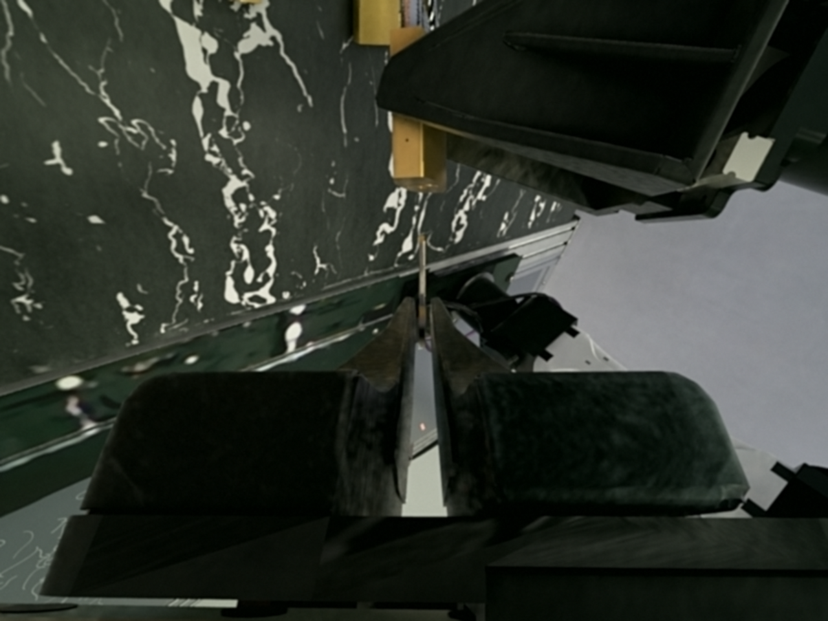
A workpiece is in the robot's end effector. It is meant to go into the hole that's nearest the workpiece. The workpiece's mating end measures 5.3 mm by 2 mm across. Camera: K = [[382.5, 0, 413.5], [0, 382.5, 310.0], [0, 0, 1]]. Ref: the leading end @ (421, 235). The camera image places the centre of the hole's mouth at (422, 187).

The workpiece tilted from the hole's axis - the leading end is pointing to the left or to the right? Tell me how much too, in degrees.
right, 0.3 degrees

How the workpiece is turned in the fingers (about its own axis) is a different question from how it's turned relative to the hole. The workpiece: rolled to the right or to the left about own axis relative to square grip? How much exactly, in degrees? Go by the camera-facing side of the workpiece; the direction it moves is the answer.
Can't tell exactly from this view: somewhere between 15.0 degrees left and 17.0 degrees right. A closer look or another angle would help.

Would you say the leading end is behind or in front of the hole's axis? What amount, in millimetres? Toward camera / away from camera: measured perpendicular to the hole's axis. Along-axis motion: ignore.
Unclear from this view: somewhere between 11.0 mm in front and 3.0 mm behind. I'd look again from closer, or from another side.

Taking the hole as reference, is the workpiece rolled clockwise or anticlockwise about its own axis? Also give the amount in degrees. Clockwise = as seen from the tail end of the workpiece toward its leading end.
Unclear from this view: somewhere between 27.0 degrees clockwise and 5.0 degrees anticlockwise. A closer look or another angle would help.

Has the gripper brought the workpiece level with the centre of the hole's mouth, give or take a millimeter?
no

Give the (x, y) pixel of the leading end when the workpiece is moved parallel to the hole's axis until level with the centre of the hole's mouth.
(421, 187)
